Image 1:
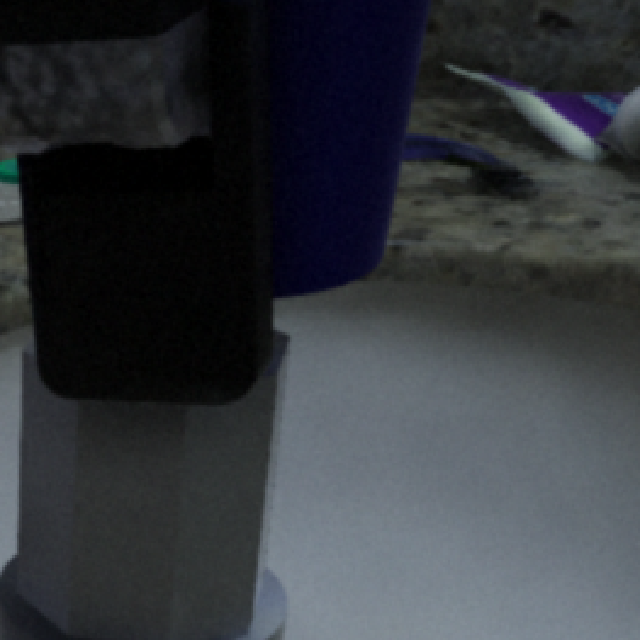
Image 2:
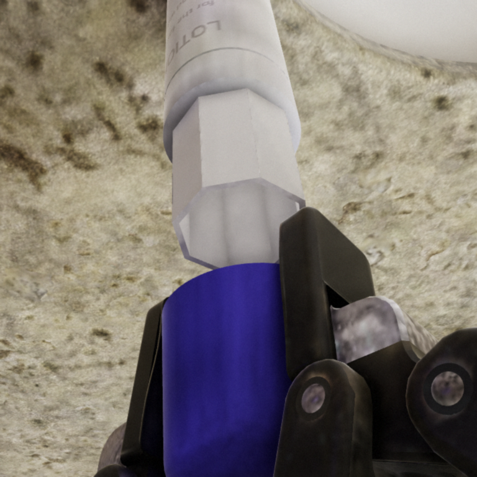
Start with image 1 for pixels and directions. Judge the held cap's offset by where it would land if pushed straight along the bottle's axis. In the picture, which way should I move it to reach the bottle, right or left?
left
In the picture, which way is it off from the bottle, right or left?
right
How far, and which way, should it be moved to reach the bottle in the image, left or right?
4.3 mm left
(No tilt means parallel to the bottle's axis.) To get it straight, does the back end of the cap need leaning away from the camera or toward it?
Away from the camera
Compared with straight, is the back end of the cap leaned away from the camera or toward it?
Toward the camera
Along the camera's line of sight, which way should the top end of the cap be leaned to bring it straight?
Away from the camera
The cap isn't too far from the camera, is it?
No, it isn't.
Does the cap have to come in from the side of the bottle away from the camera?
No
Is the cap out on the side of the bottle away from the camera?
No
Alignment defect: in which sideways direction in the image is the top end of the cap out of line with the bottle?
Right
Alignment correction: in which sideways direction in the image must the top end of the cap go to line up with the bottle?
Left
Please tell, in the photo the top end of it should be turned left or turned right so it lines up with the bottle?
left
